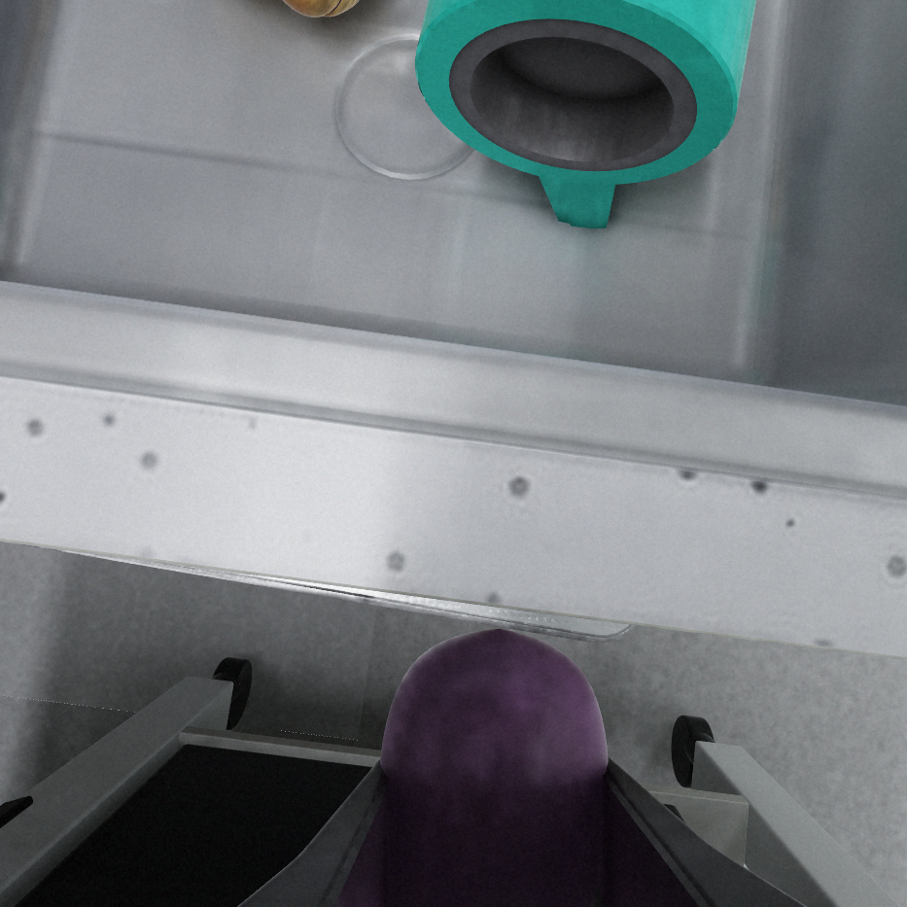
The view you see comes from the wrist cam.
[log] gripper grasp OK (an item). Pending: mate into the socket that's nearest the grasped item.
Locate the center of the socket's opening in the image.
(569, 108)
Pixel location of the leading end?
(499, 628)
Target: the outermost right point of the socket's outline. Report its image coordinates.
(670, 126)
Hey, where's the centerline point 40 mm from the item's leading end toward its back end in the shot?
(489, 880)
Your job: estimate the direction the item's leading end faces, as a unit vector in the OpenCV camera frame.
[0.05, -0.99, 0.14]
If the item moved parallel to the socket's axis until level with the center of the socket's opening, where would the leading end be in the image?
(604, 107)
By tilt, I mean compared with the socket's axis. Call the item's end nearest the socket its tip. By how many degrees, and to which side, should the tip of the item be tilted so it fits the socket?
9° to the right
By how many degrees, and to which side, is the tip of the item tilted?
9° to the left
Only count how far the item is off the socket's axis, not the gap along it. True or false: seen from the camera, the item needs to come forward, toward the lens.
False
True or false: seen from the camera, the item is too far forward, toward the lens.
True
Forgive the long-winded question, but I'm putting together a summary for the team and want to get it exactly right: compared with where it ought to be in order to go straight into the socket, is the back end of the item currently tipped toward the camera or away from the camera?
Toward
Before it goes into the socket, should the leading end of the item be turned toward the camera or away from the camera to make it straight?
toward
